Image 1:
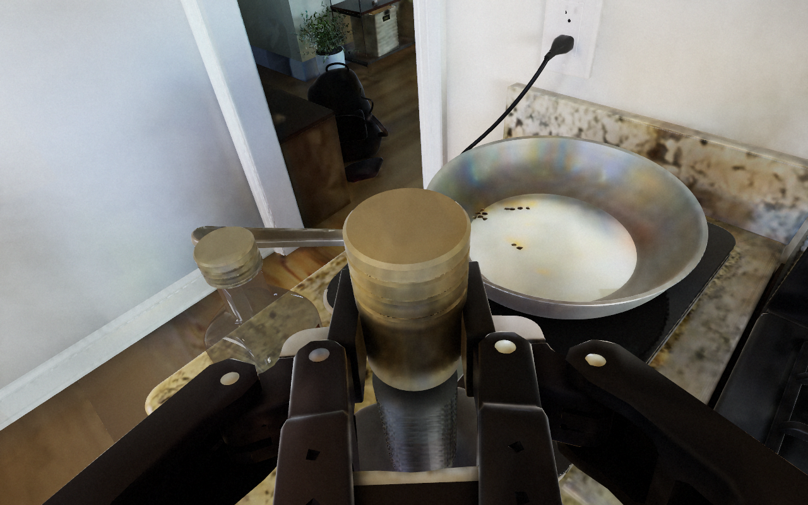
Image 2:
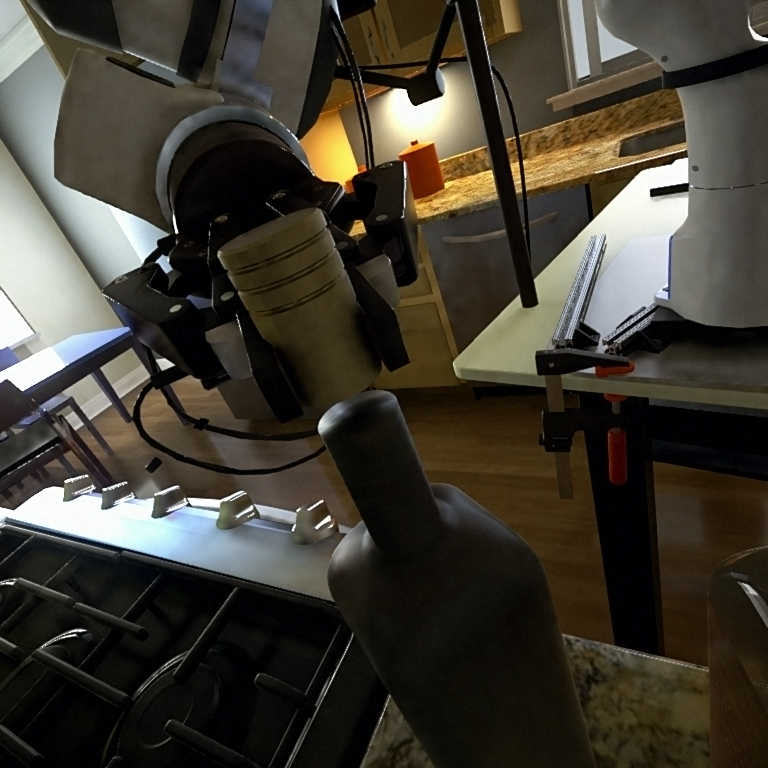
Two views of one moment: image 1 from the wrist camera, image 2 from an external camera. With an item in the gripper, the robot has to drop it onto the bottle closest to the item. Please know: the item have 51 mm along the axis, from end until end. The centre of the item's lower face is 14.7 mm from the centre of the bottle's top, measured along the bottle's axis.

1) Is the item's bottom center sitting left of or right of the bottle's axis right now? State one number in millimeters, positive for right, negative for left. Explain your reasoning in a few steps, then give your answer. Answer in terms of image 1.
Bottom at (414, 348), bottle at (414, 375)
Gap along the axis ≈ 14.7 mm
Pushed straight on, it lands at (416, 374)
Its miss has a component of 2.5 px right
Scale that way ≈ 2.96 px/mm
Offset = 2.5 / 2.96 = 0.8 mm
=> 0.8
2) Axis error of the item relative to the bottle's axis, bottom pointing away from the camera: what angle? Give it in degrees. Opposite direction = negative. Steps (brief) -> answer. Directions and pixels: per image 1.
If it were straight, the item would be seen about 35° from end-on
It's seen about 36° from end-on
Its top leans 36 - 35 = 1° away from the camera, so its bottom points towards the camera
=> -1
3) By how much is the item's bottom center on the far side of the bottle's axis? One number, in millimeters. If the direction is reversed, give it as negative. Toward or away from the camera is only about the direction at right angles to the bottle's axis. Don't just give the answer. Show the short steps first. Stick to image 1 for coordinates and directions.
Image 1: bottom at (414, 348), bottle at (414, 375)
Image 2: bottom at (339, 379), bottle at (357, 414)
Let g be the gap along the axis, d the offset away from image 1's camera, and s the offset to the right in image 1
s ≈ 0.8 mm
In image 1 it looks 8.1 mm out along the axis: 0.53 g + 0.85 d = 8.1
In image 2 it looks 12.6 mm out along the axis: 0.87 g - 0.49 d - 0.05 s = 12.6
Solving: g = 14.7 mm, d = 0.3 mm
=> 0.3
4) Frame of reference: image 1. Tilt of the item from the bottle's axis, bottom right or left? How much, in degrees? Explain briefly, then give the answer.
Bottom at (414, 348)
50 mm back along its center line: (406, 225)
If it were straight, that would be at (402, 228)
The difference has a component of 4.6 px right
At about 4.14 px/mm, that's 4.6 / 4.14 = 1.1 mm
Its top leans asin(1.1 / 50) = 1° that way, so its bottom points left
=> 1° left
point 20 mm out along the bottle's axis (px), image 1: (410, 340)
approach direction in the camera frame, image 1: [0.07, 0.73, 0.68]
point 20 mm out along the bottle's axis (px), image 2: (335, 364)
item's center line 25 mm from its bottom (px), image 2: (307, 312)
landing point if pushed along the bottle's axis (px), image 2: (355, 415)
